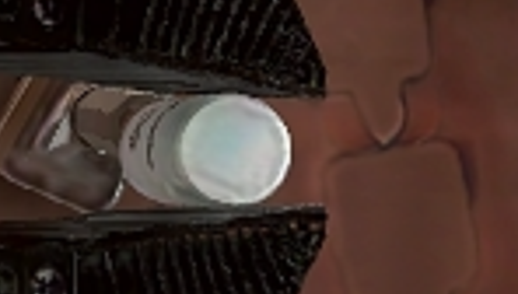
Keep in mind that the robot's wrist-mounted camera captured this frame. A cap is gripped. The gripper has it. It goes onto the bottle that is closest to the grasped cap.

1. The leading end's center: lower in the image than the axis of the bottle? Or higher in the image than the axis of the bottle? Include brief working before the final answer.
Leading end at (175, 152), bottle at (145, 127)
Gap along the axis ≈ 28.1 mm
Pushed straight on, it lands at (128, 139)
Its miss has a component of 10.9 px toward the bottom of the picture
Scale that way ≈ 5.78 px/mm
Offset = 10.9 / 5.78 = 1.9 mm
Answer: Lower
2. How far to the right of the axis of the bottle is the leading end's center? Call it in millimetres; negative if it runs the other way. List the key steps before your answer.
Leading end at (175, 152), bottle at (145, 127)
Gap along the axis ≈ 28.1 mm
Pushed straight on, it lands at (128, 139)
Its miss has a component of 17.8 px left
Scale that way ≈ 6.12 px/mm
Offset = 17.8 / 6.12 = 2.9 mm
Answer: -2.9
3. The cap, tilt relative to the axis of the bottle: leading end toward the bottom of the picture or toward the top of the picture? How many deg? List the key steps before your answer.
Leading end at (175, 152)
30 mm back along its center line: (236, 150)
If it were straight, that would be at (237, 169)
The difference has a component of 18.4 px toward the top of the picture
At about 7.29 px/mm, that's 18.4 / 7.29 = 2.5 mm
Its back end leans asin(2.5 / 30) = 5° that way, so its leading end points toward the bottom of the picture
Answer: Down, 5°
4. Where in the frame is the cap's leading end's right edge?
(228, 148)
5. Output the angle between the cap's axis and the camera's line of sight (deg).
15°
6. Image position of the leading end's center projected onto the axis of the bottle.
(194, 138)
